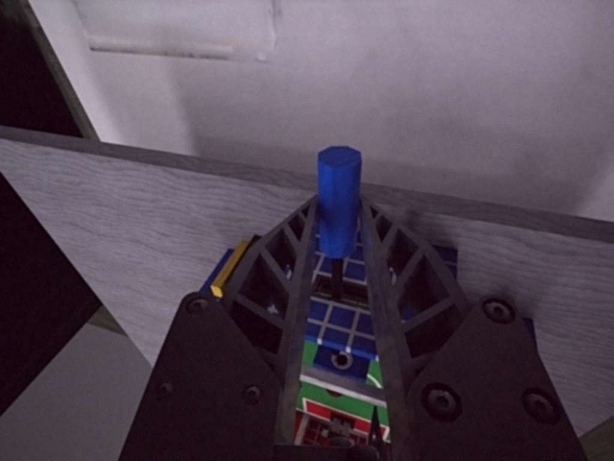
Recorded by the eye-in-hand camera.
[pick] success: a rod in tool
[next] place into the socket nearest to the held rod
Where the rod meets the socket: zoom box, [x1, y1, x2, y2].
[300, 310, 400, 410]
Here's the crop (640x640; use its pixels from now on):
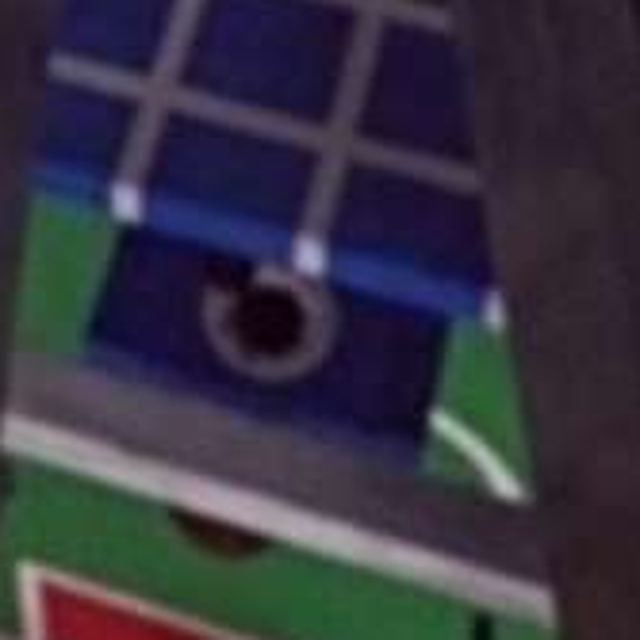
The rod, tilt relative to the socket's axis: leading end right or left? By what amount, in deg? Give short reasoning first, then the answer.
Leading end at (229, 281)
10 mm back along its center line: (230, 221)
If it were straight, that would be at (231, 223)
The difference has a component of 1.6 px left
At about 11.86 px/mm, that's 1.6 / 11.86 = 0.1 mm
Its back end leans asin(0.1 / 10) = 1° that way, so its leading end points right
So: right, 1 degree
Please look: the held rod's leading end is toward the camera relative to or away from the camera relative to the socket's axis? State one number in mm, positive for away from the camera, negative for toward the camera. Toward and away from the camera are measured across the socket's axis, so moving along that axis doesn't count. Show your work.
Leading end at (229, 281), socket at (270, 314)
Gap along the axis ≈ 9.3 mm
Pushed straight in, it lands at (227, 331)
Its miss has a component of 20.8 px toward the camera
Scale that way ≈ 10.5 px/mm
Offset = 20.8 / 10.5 = 2.0 mm
So: -2.0
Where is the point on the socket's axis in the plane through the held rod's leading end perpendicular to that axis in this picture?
(273, 264)
